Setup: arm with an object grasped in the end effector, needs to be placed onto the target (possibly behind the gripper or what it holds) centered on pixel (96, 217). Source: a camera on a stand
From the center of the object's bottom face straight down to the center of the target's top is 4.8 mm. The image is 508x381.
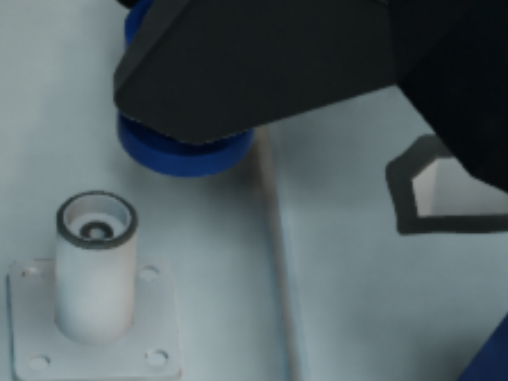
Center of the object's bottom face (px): (185, 132)
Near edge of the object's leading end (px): (183, 181)
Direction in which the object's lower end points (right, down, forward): [-0.11, 0.71, 0.70]
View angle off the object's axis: 46 degrees
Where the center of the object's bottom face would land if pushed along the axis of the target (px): (183, 164)
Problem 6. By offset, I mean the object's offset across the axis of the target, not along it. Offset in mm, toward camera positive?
-8.4 mm
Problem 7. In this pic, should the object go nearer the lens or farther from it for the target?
Nearer
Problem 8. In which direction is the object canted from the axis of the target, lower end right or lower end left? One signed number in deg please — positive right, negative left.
0
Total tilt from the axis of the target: 0 degrees
